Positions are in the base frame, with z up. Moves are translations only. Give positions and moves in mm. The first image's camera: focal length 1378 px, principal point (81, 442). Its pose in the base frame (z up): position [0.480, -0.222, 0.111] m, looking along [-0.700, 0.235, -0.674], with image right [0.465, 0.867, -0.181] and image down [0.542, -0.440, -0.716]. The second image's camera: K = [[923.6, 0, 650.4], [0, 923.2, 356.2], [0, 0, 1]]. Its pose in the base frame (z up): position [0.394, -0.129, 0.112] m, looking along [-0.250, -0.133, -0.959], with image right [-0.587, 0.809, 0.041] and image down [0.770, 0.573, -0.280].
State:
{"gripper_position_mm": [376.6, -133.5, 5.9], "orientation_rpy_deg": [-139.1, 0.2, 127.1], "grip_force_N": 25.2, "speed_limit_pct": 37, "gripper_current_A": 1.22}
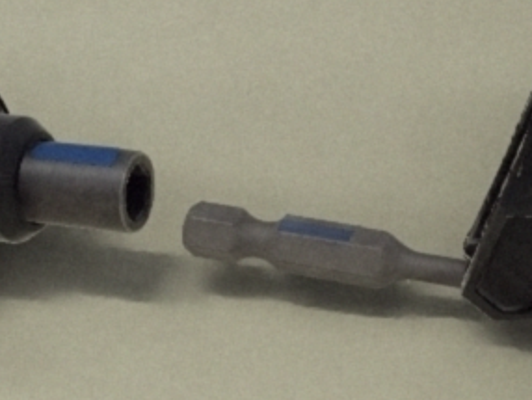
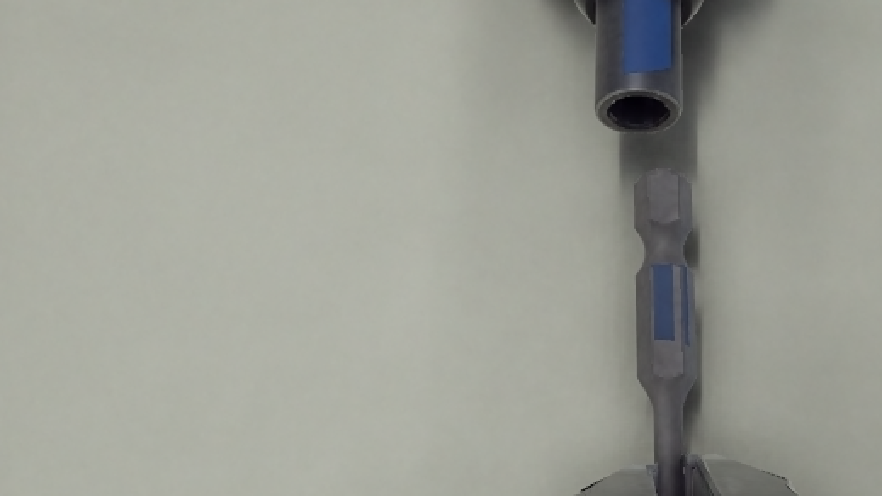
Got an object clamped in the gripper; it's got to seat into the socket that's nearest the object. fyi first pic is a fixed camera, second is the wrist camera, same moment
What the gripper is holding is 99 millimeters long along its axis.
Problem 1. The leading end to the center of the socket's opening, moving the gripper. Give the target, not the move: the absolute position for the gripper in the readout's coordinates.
[374.7, -138.8, 12.7]

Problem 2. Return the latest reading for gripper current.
1.22 A
